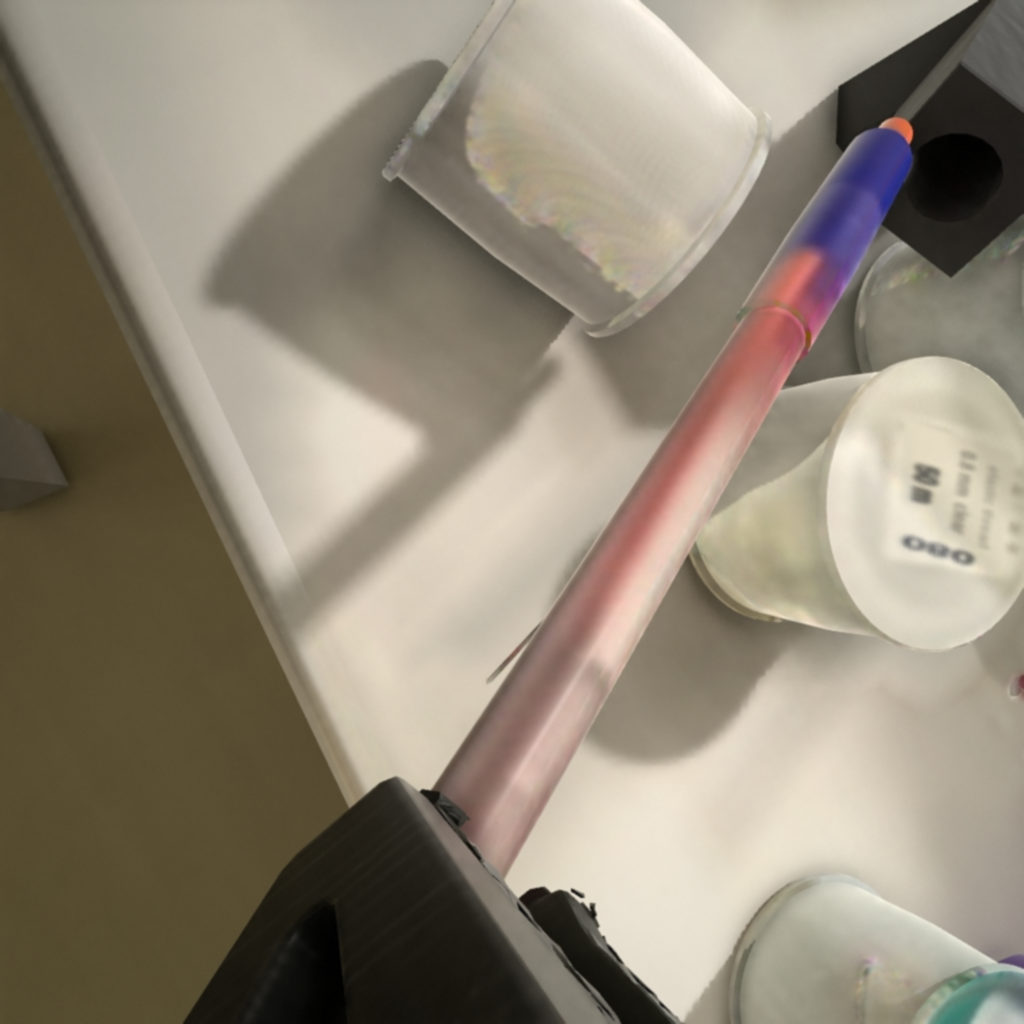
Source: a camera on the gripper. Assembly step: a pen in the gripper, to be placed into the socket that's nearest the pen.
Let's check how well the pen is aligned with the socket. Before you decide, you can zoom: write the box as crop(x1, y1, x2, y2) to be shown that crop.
crop(614, 0, 1024, 410)
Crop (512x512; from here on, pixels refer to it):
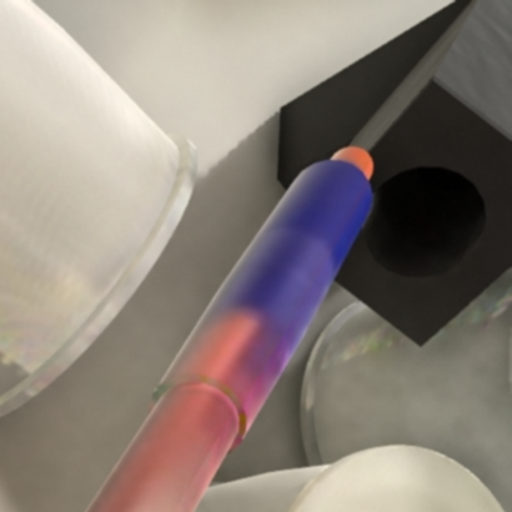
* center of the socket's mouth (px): (421, 223)
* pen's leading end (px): (353, 163)
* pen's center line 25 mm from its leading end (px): (302, 247)
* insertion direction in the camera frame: [0.50, -0.65, 0.57]
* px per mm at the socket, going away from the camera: 7.5
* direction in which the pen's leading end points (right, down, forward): [0.49, -0.65, 0.58]
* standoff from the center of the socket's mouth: 9.2 mm
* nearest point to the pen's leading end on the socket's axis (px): (407, 253)

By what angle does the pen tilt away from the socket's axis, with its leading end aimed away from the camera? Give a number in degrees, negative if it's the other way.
1

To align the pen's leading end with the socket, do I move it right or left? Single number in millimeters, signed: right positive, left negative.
11.7

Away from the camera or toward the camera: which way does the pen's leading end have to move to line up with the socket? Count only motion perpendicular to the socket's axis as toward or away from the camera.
away

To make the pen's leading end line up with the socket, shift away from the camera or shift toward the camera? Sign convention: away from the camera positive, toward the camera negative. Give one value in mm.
8.1
